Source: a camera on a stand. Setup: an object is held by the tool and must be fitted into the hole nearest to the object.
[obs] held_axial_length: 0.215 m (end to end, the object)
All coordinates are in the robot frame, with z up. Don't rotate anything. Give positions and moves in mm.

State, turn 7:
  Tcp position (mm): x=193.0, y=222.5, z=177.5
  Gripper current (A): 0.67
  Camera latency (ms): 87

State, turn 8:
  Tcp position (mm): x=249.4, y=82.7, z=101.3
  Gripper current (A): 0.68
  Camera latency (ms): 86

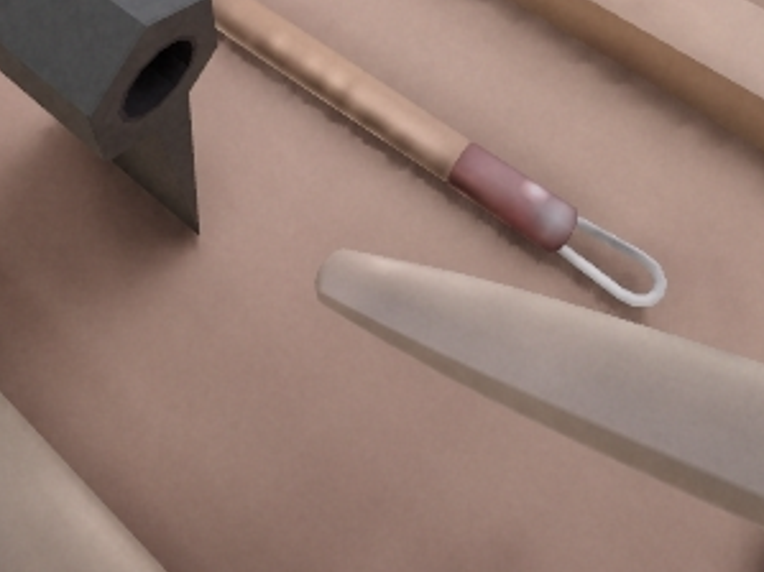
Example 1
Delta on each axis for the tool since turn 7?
x=56.4, y=-139.8, z=-76.2

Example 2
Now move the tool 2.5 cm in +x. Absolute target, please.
x=274.4, y=82.7, z=101.3
